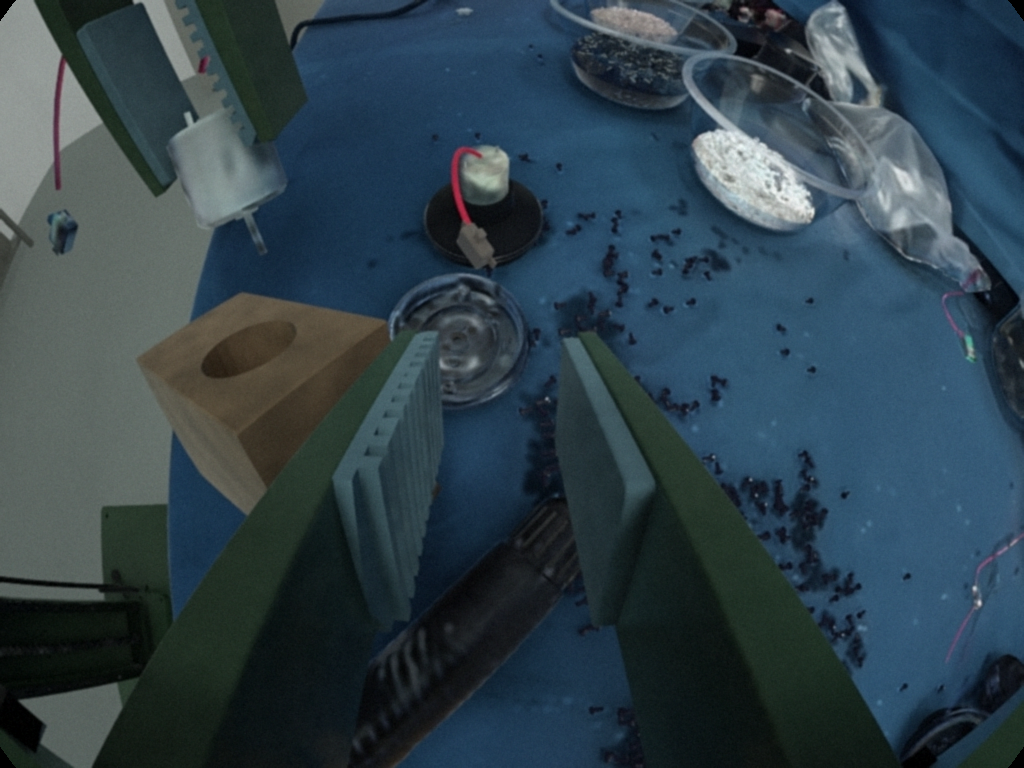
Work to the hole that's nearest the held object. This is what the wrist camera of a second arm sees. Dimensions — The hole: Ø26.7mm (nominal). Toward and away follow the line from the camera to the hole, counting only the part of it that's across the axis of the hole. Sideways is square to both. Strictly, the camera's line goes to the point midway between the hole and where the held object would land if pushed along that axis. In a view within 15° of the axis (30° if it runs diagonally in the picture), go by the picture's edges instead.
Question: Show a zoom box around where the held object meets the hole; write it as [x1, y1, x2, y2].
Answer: [0, 0, 600, 600]
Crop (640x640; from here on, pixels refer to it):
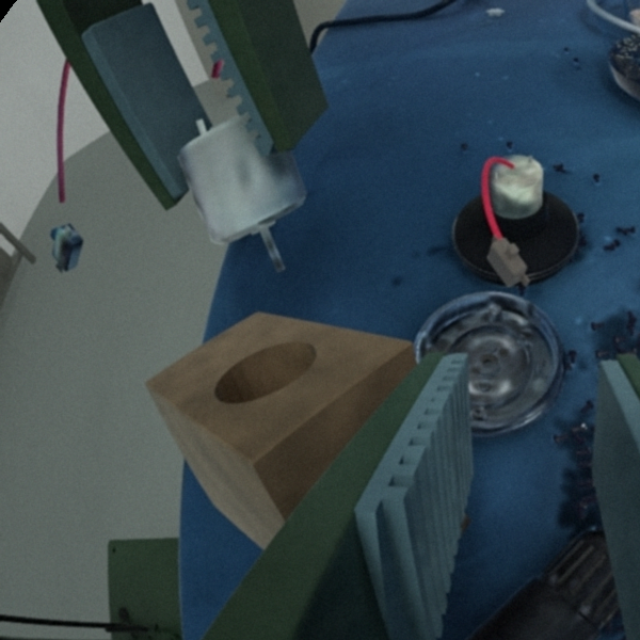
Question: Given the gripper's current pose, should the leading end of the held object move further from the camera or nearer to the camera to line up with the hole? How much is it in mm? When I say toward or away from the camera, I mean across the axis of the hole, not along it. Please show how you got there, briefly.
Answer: Leading end at (281, 270), hole at (264, 370)
Gap along the axis ≈ 19.0 mm
Pushed straight in, it lands at (302, 341)
Its miss has a component of 11.4 px further from the camera
Scale that way ≈ 1.55 px/mm
Offset = 11.4 / 1.55 = 7.4 mm
=> Nearer, 7.4 mm
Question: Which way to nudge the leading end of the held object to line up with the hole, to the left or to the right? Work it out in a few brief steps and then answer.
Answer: Leading end at (281, 270), hole at (264, 370)
Gap along the axis ≈ 19.0 mm
Pushed straight in, it lands at (302, 341)
Its miss has a component of 45.6 px to the right
Scale that way ≈ 4.06 px/mm
Offset = 45.6 / 4.06 = 11.2 mm
=> Left
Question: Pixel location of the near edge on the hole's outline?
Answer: (270, 394)
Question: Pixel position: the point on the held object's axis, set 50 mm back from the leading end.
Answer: (209, 72)
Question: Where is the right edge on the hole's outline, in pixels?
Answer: (315, 348)
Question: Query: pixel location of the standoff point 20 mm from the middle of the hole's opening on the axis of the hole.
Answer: (236, 290)
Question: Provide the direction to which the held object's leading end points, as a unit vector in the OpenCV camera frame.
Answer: [0.17, 0.75, 0.64]
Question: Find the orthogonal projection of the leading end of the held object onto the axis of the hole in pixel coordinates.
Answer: (237, 294)
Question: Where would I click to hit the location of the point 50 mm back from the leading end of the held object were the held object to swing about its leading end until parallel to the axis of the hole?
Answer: (240, 61)
